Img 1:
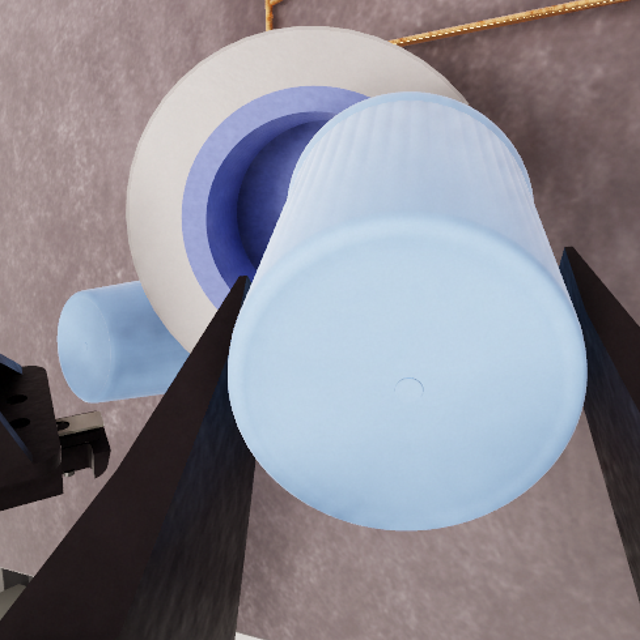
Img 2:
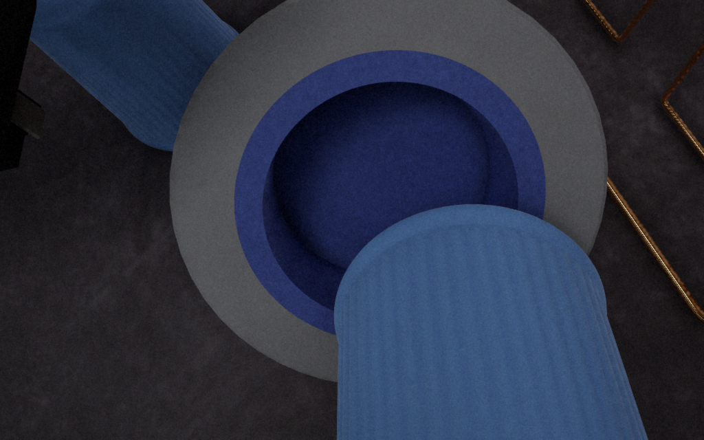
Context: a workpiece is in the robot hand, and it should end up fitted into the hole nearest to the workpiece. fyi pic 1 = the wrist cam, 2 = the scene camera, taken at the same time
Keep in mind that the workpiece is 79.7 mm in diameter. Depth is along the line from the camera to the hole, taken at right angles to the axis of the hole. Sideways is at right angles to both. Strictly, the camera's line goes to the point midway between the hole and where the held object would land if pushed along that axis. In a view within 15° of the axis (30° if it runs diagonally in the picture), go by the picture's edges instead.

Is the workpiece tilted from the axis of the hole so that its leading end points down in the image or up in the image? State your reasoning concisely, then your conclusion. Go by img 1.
Leading end at (411, 218)
50 mm back along its center line: (410, 270)
If it were straight, that would be at (409, 238)
The difference has a component of 32.6 px down in the image
At about 4.11 px/mm, that's 32.6 / 4.11 = 7.9 mm
Its tail end leans asin(7.9 / 50) = 9° that way, so its leading end points up in the image
Answer: Up
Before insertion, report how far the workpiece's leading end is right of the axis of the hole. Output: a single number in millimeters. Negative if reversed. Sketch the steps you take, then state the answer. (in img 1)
Leading end at (411, 218), hole at (319, 226)
Gap along the axis ≈ 22.2 mm
Pushed straight in, it lands at (411, 213)
Its miss has a component of 92.7 px right
Scale that way ≈ 2.74 px/mm
Offset = 92.7 / 2.74 = 33.8 mm
Answer: 33.8
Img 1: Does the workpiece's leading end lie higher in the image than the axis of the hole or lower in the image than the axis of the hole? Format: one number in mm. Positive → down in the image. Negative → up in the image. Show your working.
Leading end at (411, 218), hole at (319, 226)
Gap along the axis ≈ 22.2 mm
Pushed straight in, it lands at (411, 213)
Its miss has a component of 13.4 px up in the image
Scale that way ≈ 2.73 px/mm
Offset = 13.4 / 2.73 = 4.9 mm
Answer: -4.9
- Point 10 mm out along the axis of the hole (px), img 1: (314, 229)
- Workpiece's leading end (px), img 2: (465, 321)
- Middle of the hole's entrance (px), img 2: (391, 212)
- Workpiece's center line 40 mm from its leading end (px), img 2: (480, 426)
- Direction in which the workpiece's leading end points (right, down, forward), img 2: [0.10, -0.46, 0.88]
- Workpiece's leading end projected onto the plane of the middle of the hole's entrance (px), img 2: (450, 285)
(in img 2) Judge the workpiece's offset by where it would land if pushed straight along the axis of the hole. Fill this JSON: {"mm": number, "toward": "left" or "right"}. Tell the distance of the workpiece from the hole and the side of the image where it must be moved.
{"mm": 9.9, "toward": "left"}
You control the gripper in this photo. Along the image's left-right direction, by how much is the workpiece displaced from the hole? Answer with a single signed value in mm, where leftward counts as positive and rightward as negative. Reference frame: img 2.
-9.9 mm
